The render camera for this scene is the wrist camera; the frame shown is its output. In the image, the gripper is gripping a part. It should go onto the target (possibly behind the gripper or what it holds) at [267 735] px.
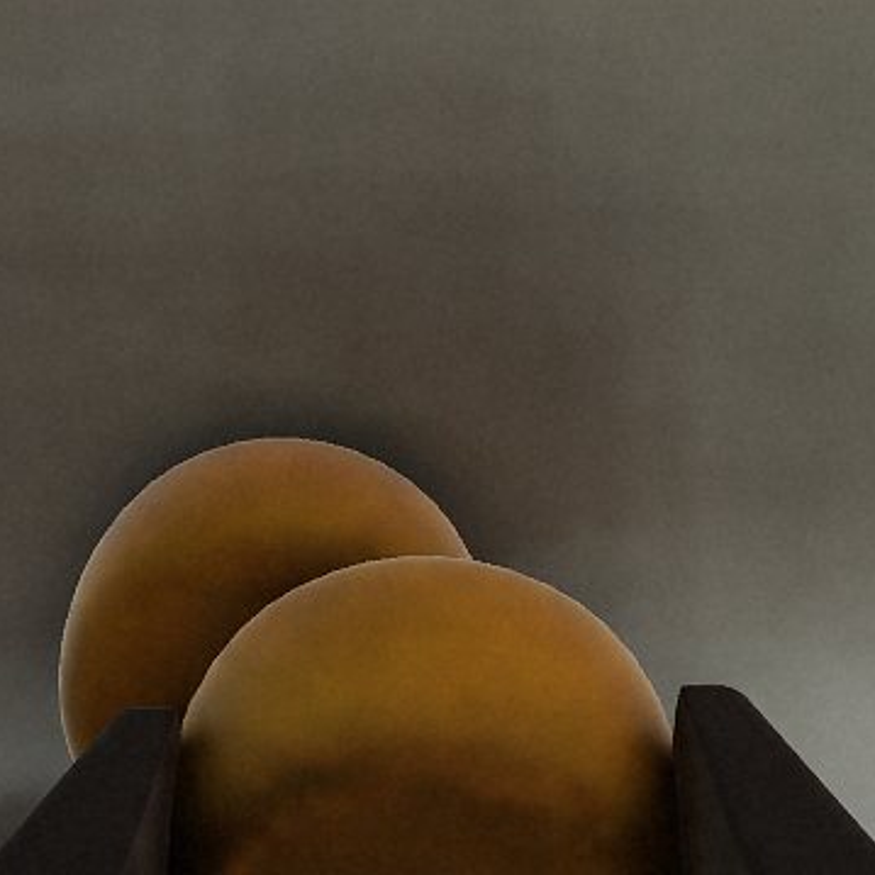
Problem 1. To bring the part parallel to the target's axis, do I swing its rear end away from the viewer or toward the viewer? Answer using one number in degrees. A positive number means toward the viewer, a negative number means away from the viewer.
8

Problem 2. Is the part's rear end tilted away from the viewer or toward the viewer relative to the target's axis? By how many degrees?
8° away

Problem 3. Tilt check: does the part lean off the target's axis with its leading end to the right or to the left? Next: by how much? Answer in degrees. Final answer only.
2° left

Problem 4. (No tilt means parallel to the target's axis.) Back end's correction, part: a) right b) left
b

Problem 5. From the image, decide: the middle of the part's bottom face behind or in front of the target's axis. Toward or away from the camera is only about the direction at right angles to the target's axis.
In front

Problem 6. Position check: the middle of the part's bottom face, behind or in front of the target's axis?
In front
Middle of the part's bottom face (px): (425, 724)
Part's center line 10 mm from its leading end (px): (425, 843)
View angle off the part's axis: 39°
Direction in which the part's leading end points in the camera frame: [0.02, -0.48, 0.88]
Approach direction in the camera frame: [0.04, -0.35, 0.93]

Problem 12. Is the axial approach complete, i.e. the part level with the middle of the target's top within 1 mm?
No
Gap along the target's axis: 7.4 mm
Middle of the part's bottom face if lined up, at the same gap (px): (256, 800)
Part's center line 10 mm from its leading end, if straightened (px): (423, 821)
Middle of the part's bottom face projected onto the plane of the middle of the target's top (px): (427, 662)
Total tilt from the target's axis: 8°
